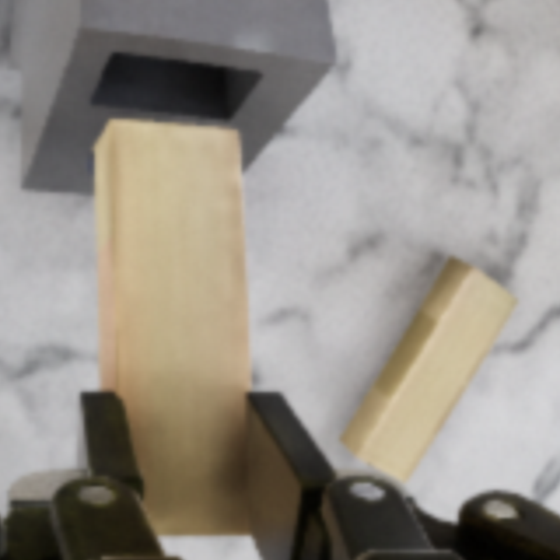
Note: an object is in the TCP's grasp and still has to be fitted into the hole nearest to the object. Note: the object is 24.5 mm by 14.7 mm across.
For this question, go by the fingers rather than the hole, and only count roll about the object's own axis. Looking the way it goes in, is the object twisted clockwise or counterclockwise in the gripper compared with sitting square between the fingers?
It's twisted clockwise in the gripper.
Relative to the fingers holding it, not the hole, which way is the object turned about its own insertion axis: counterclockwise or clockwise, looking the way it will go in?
Clockwise
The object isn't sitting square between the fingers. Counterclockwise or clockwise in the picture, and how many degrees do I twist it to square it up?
Counterclockwise, 7°
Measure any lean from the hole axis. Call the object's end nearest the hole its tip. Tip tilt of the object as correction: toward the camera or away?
As correction, the tip should be tilted 7° away from the camera.
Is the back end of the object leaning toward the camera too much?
No
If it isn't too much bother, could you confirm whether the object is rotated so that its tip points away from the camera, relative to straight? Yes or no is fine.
No
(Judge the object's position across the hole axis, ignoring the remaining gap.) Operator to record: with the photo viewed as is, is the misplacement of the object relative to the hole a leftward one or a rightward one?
Leftward
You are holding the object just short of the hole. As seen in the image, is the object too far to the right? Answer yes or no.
No
